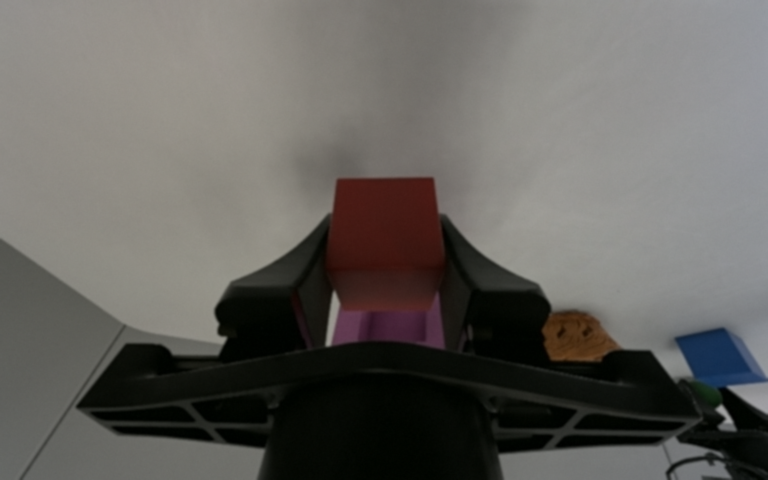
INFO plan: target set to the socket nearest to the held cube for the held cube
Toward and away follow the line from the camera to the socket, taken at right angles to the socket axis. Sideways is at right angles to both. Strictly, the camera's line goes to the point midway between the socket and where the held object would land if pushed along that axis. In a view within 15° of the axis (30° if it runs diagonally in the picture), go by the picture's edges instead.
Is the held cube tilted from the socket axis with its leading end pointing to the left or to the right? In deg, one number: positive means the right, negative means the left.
-10

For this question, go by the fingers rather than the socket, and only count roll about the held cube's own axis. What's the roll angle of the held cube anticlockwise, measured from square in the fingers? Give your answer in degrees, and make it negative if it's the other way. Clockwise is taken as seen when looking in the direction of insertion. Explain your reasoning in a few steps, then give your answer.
Across its leading end, its midline runs from (345, 270) to (428, 269)
Square in the fingers, that would run from (345, 269) to (428, 270)
So it's rolled about 1° anticlockwise
Answer: 1

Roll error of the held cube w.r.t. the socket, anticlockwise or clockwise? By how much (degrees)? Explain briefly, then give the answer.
Across its leading end, its midline runs from (345, 270) to (428, 269)
Matched to the socket, that would run from (346, 266) to (428, 273)
So it's rolled about 5° anticlockwise
Answer: Anticlockwise, 5°

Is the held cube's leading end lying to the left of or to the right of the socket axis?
Right

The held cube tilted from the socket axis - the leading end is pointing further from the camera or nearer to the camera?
Further

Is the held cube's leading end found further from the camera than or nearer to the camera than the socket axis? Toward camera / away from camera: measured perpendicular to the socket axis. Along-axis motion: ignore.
Nearer

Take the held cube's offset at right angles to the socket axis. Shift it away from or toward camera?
Away
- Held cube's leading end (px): (386, 270)
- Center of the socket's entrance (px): (393, 307)
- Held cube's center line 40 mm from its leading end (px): (385, 228)
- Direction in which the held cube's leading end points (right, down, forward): [0.02, 0.55, 0.84]
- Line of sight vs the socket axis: 30°
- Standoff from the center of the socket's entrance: 55.0 mm
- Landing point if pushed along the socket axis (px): (405, 313)
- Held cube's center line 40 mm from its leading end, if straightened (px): (365, 222)
